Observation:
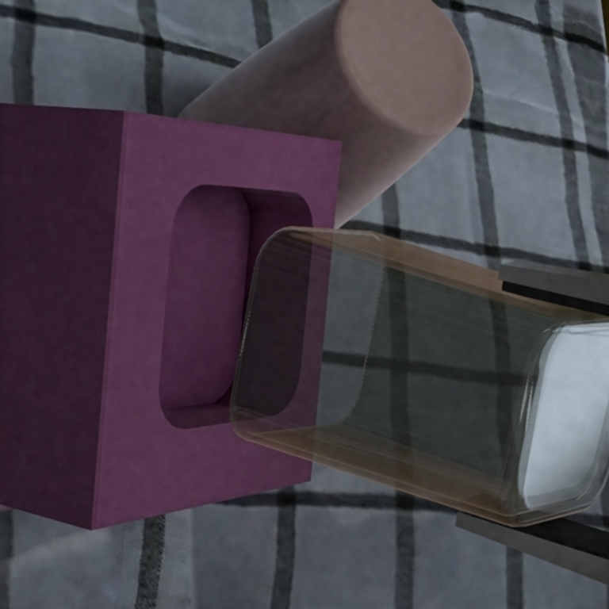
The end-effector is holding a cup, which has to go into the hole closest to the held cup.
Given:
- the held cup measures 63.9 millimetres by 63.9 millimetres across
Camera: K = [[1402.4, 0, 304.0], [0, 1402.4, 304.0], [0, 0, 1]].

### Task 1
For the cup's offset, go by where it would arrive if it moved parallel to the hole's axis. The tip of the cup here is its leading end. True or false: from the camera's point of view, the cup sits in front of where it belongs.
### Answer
False

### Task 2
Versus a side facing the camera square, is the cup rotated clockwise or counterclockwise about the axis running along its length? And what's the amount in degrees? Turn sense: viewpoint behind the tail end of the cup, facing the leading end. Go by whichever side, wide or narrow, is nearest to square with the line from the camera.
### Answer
counterclockwise, 12°

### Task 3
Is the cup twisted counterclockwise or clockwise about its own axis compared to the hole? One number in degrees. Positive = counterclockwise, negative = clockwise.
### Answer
0

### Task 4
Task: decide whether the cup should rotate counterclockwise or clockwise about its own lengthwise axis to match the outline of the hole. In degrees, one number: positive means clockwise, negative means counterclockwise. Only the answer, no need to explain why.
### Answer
0

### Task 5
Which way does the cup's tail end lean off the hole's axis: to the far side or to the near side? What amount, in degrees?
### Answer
near side, 4°

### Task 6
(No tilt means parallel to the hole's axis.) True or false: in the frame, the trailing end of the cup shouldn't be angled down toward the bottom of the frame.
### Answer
True

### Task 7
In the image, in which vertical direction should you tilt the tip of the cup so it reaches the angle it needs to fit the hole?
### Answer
Down

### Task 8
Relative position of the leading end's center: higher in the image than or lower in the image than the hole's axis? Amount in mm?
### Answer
lower, 4.5 mm

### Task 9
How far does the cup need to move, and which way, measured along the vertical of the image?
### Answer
4.5 mm toward the top
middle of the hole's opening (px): (240, 306)
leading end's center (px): (310, 332)
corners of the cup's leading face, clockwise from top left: (260, 223), (392, 231), (354, 426), (221, 443)
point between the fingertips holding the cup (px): (490, 394)
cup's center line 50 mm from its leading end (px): (447, 376)
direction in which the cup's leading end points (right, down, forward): [-0.76, -0.23, 0.61]
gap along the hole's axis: 12.3 mm
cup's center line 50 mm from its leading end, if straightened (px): (458, 356)
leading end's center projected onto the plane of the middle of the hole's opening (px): (277, 327)
